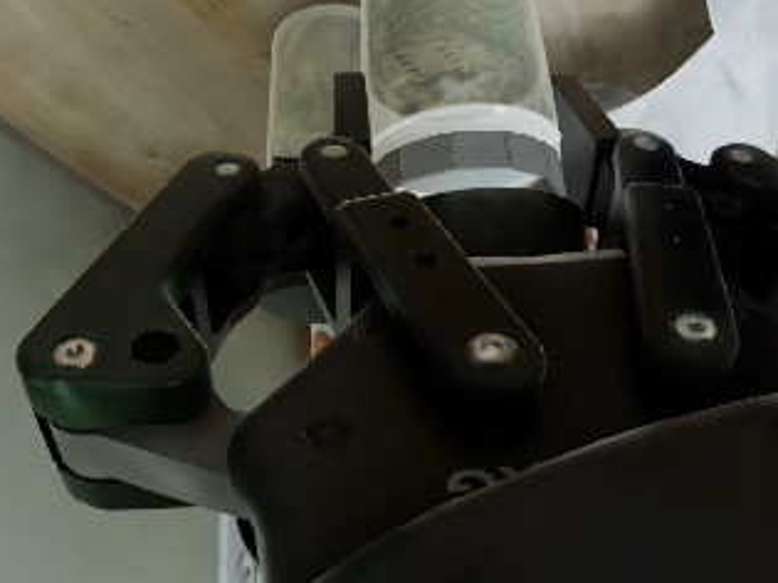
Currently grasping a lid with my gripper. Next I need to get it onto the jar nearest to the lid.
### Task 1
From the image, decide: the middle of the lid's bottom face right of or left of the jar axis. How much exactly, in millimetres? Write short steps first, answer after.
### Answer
Leading end at (469, 238), jar at (467, 209)
Gap along the axis ≈ 8.2 mm
Pushed straight on, it lands at (465, 203)
Its miss has a component of 1.0 px left
Scale that way ≈ 4.48 px/mm
Offset = 1.0 / 4.48 = 0.2 mm
Answer: left, 0.2 mm
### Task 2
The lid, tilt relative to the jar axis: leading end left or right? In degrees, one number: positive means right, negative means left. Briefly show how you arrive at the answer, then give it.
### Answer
Leading end at (469, 238)
10 mm back along its center line: (473, 281)
If it were straight, that would be at (473, 282)
The difference has a component of 0.1 px left
At about 4.76 px/mm, that's 0.1 / 4.76 = 0.0 mm
Its tail end leans asin(0.0 / 10) = 0° that way
Answer: 0
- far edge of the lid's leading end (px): (473, 275)
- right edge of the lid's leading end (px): (584, 223)
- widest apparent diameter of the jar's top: 194 px
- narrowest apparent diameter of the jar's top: 76 px
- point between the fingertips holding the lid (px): (451, 106)
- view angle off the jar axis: 67°
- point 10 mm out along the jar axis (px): (471, 251)
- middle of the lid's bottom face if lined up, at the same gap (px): (471, 243)
